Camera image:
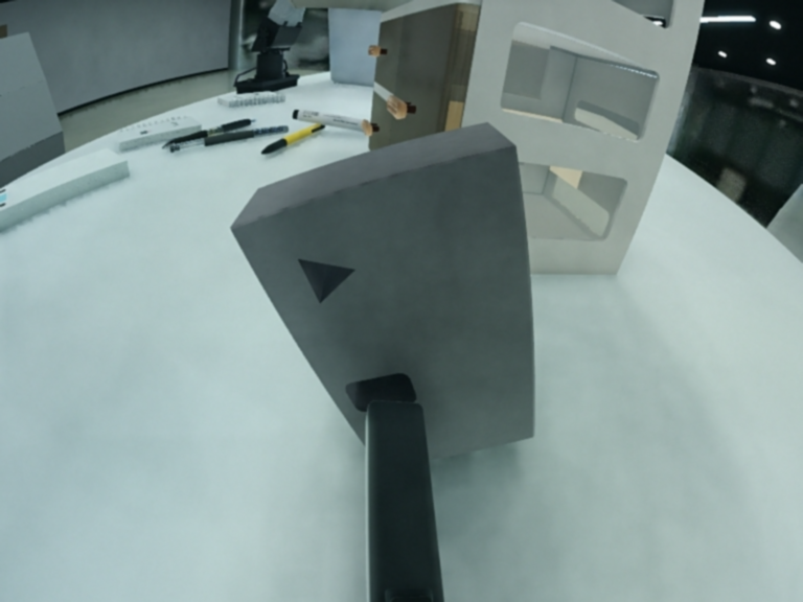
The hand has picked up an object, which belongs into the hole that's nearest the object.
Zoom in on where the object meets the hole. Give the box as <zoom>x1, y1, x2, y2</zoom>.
<zoom>280, 302, 580, 602</zoom>
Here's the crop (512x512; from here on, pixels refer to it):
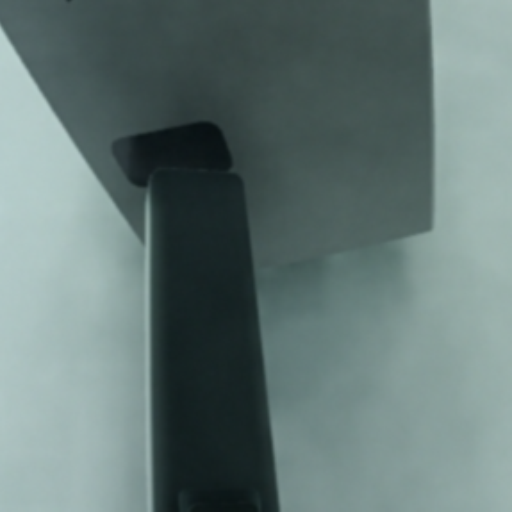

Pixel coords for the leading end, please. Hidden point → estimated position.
(193, 183)

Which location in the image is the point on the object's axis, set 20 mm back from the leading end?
(200, 309)

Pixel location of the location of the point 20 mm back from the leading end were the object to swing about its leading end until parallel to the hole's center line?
(198, 311)

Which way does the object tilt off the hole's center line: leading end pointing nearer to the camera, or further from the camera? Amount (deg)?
1° further

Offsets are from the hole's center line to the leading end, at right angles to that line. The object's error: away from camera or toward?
Away from the camera.

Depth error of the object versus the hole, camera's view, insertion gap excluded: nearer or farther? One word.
farther

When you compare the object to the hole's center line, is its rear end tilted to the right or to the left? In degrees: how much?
0°

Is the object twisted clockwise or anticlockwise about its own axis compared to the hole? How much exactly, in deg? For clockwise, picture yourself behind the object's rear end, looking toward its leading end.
23° clockwise

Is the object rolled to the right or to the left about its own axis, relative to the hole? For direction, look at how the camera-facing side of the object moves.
Right
